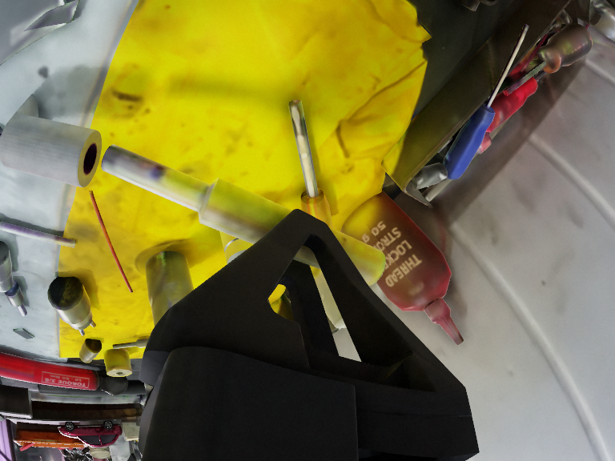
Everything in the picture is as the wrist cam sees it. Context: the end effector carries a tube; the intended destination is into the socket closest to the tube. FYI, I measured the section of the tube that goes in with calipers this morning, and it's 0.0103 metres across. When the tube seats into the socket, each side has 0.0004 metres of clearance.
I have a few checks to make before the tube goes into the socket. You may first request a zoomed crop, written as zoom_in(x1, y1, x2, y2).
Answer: zoom_in(60, 60, 220, 220)
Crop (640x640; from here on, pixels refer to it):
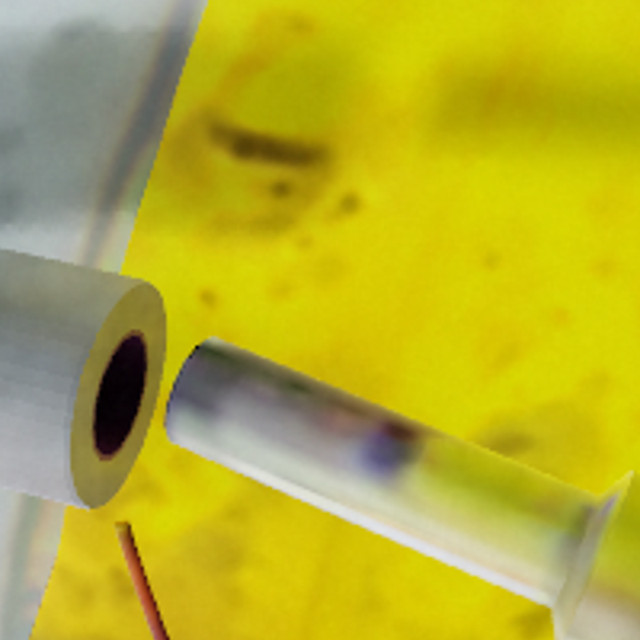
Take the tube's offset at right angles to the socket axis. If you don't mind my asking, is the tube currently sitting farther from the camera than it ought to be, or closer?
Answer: closer
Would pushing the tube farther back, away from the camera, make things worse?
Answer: No
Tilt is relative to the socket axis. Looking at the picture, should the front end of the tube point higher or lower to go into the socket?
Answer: lower
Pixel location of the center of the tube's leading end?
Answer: [188, 386]
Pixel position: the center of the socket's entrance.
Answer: [120, 395]
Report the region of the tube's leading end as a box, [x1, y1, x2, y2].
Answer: [160, 333, 215, 439]
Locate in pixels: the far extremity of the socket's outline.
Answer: [140, 400]
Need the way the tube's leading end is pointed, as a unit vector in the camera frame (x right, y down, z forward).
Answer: [-0.84, -0.36, -0.40]
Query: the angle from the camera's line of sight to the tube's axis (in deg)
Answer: 71°
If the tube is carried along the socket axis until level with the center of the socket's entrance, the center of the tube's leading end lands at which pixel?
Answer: [119, 369]
